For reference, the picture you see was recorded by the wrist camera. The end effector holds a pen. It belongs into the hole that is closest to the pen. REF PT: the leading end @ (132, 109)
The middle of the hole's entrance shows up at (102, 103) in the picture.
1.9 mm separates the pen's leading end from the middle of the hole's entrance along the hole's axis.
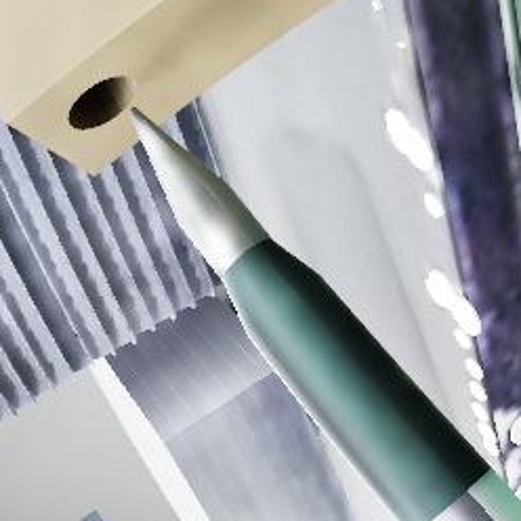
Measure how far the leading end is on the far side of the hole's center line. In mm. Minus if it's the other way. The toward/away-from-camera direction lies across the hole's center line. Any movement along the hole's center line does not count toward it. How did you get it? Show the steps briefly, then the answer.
Leading end at (132, 109), hole at (102, 103)
Gap along the axis ≈ 1.9 mm
Pushed straight in, it lands at (124, 97)
Its miss has a component of 6.8 px away from the camera
Scale that way ≈ 4.49 px/mm
Offset = 6.8 / 4.49 = 1.5 mm
So: 1.5

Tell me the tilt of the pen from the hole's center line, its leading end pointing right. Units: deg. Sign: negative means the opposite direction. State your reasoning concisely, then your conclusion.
Leading end at (132, 109)
50 mm back along its center line: (422, 468)
If it were straight, that would be at (387, 496)
The difference has a component of 43.7 px right
At about 10.06 px/mm, that's 43.7 / 10.06 = 4.3 mm
Its tail end leans asin(4.3 / 50) = 5° that way, so its leading end points left
So: -5
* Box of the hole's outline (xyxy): [68, 76, 135, 129]
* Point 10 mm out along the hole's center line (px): (143, 173)
